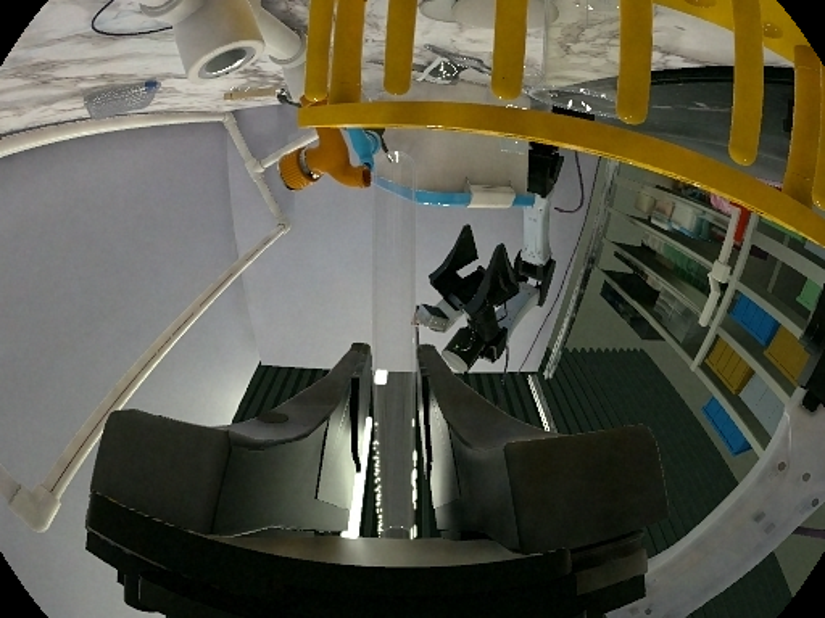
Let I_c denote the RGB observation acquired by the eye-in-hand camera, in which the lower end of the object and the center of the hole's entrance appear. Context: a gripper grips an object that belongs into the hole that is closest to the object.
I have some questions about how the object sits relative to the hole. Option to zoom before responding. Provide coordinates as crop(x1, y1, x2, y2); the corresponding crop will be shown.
crop(320, 100, 510, 290)
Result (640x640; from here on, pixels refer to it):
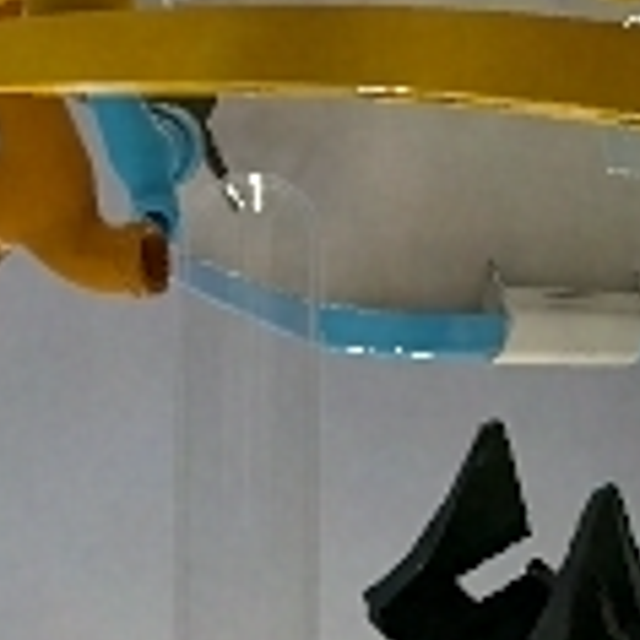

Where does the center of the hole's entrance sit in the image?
(208, 88)

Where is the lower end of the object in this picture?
(250, 177)

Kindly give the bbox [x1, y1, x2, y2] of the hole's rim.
[125, 85, 289, 92]

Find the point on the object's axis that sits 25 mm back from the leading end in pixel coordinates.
(248, 350)

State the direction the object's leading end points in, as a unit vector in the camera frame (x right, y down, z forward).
[0.00, -1.00, -0.07]

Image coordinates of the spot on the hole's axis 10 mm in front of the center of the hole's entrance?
(204, 159)

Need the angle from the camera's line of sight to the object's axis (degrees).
67

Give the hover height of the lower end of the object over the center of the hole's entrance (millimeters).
12

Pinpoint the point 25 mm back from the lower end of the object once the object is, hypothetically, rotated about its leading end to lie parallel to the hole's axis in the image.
(242, 351)

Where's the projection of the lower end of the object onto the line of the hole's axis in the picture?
(204, 176)

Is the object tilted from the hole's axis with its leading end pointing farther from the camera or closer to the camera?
Farther

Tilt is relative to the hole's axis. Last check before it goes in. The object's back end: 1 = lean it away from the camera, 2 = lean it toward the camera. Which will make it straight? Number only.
1
